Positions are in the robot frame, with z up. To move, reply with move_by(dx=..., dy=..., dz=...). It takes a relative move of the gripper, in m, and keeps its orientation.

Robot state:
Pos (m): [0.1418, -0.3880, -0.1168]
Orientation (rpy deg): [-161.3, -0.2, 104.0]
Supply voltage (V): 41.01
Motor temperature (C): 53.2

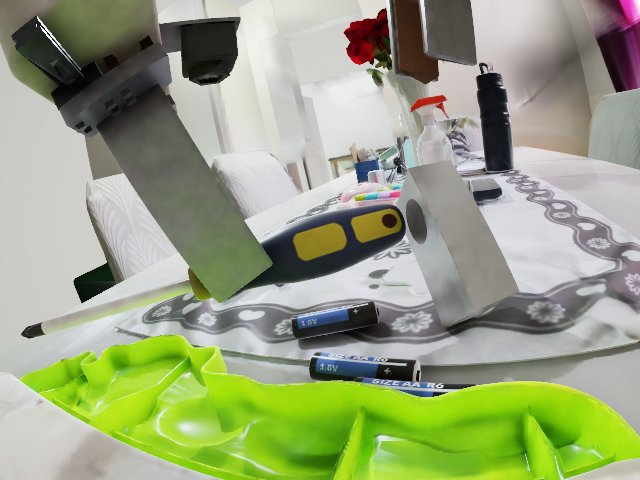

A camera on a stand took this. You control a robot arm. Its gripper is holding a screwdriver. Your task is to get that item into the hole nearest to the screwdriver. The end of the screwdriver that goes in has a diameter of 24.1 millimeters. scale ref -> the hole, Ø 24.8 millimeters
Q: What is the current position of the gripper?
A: [0.1418, -0.3880, -0.1168]
